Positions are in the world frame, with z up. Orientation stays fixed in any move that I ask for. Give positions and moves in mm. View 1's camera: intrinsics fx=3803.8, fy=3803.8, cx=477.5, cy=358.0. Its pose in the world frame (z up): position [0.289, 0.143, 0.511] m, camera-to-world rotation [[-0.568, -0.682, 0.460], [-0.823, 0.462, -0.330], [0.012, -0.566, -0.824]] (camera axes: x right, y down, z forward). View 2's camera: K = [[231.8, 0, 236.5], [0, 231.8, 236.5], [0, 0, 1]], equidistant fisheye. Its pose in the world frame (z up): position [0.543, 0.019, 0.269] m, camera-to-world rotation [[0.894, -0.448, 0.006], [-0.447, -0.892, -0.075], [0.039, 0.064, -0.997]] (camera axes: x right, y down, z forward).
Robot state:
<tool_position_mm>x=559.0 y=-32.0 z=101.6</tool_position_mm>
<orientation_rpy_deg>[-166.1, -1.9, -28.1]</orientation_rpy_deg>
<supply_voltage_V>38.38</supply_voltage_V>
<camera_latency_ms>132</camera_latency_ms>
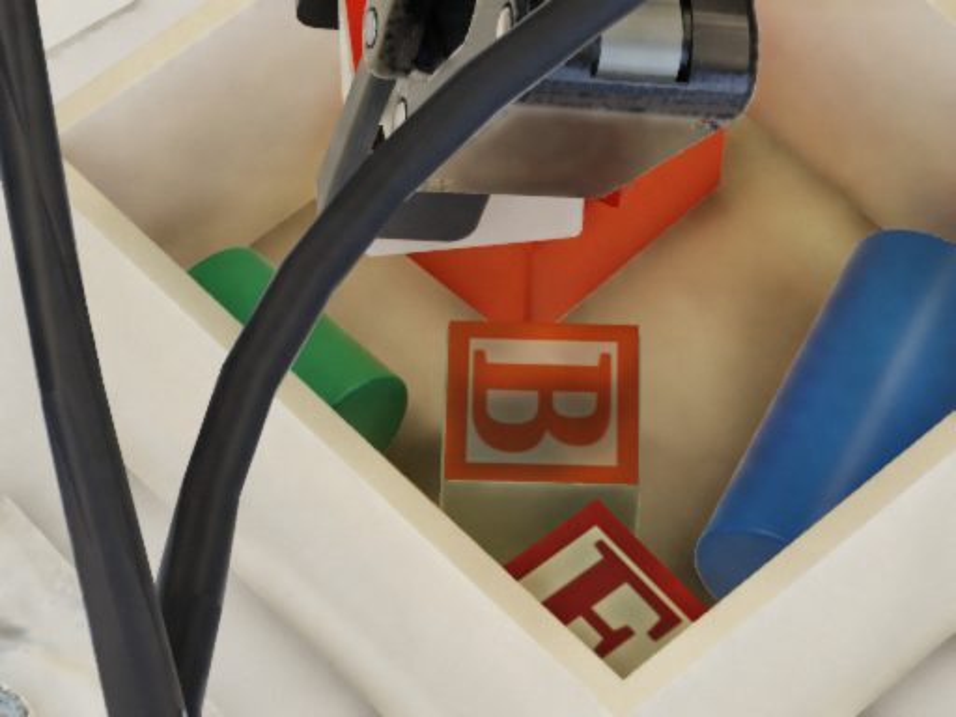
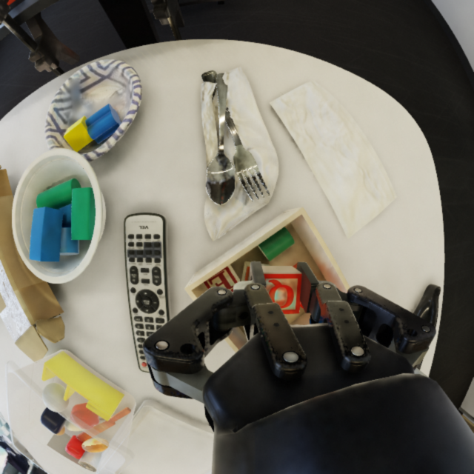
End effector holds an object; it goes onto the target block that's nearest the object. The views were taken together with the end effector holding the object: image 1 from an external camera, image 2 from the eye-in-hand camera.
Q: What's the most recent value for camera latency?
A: 132 ms
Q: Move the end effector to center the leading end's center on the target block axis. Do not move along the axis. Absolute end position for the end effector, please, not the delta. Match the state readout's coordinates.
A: x=548.9 y=-40.6 z=101.6
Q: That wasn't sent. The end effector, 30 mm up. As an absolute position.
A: x=559.0 y=-32.0 z=131.6
